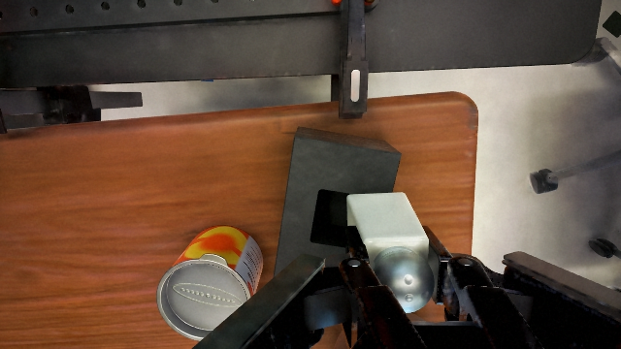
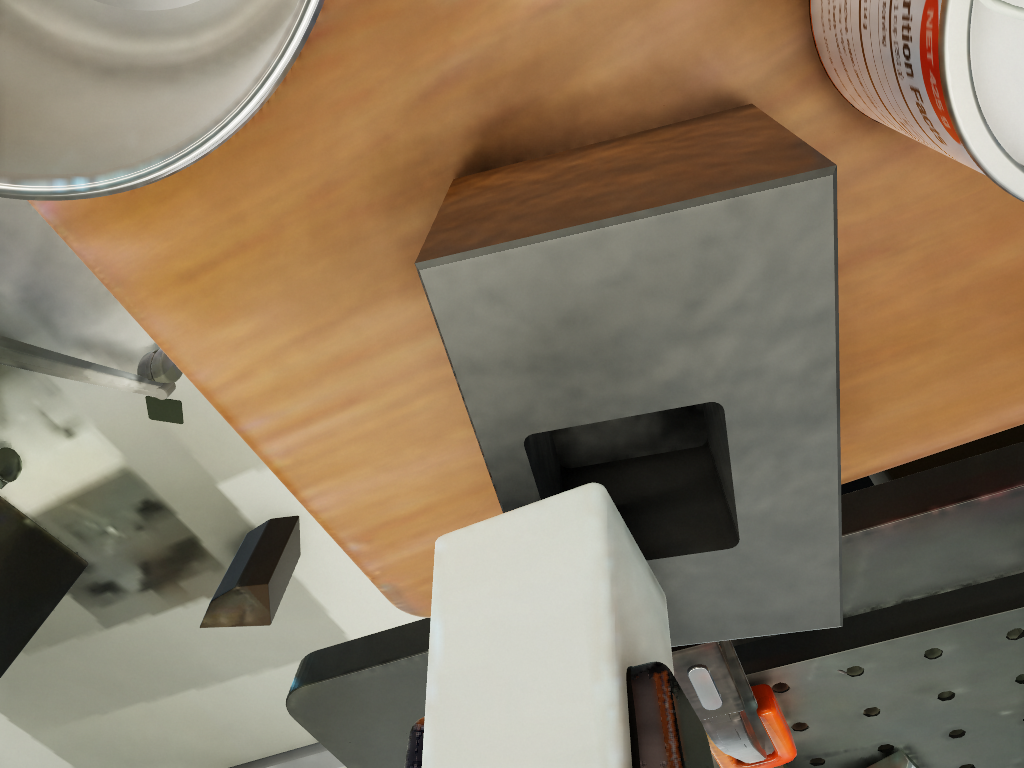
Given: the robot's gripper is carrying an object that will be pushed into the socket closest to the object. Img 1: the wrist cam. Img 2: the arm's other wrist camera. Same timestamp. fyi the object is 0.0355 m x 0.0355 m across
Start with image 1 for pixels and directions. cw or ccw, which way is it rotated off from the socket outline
ccw
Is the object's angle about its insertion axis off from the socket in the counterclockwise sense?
Yes.
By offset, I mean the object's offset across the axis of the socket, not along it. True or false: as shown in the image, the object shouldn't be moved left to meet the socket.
False
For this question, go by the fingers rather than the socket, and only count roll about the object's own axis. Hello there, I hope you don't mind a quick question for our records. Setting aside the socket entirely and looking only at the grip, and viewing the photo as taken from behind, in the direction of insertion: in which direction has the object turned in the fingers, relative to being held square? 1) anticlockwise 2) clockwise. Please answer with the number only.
1
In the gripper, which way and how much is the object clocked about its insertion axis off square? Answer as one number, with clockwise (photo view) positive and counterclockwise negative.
-1.6°
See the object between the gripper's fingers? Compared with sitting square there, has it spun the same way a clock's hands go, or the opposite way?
It has spun the opposite way to a clock's hands, by 1.6°.
